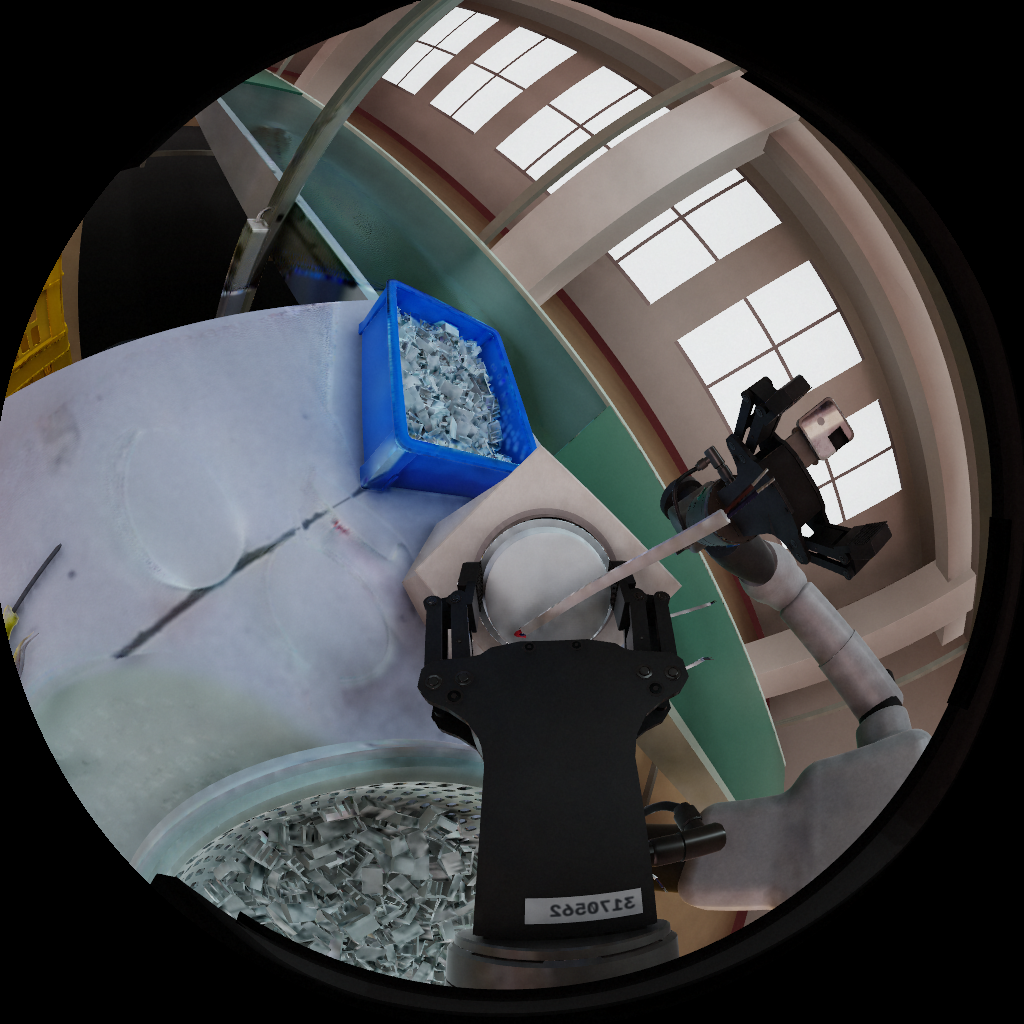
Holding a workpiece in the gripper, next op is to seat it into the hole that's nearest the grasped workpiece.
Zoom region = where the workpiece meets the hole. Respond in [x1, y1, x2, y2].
[340, 380, 720, 760]
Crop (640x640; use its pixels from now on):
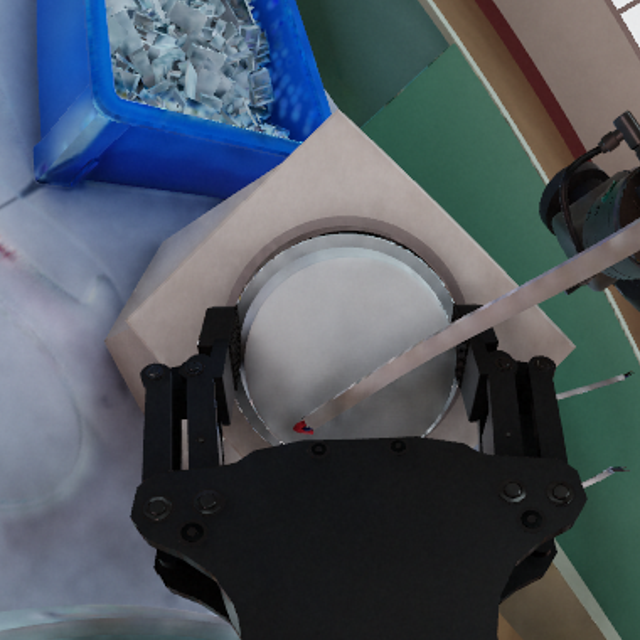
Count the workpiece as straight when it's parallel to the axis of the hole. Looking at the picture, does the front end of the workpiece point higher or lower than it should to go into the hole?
higher
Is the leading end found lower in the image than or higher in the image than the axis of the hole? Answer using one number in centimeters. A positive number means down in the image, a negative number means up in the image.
0.3
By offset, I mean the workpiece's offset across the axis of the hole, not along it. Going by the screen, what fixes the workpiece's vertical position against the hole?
Bring it higher
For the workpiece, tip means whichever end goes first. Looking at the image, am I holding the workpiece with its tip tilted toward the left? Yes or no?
Yes
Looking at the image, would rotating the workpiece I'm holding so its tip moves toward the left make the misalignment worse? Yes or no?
Yes
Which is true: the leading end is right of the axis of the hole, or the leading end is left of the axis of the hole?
Right
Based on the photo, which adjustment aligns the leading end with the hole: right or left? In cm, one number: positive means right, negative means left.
-0.2
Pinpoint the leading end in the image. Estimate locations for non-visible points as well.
[346, 353]
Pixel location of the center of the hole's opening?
[343, 342]
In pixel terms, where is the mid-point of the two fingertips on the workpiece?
[345, 322]
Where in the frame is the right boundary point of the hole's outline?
[461, 340]
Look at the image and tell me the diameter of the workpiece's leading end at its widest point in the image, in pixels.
237 px
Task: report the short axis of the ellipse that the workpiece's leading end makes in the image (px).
231 px
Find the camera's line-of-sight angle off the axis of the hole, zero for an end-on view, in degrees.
7°
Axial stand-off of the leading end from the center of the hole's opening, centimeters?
Hard to tell when looking along the axis: about 0 to 2 cm. A look from the side would settle it.
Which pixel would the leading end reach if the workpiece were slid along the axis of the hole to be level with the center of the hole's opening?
[348, 351]
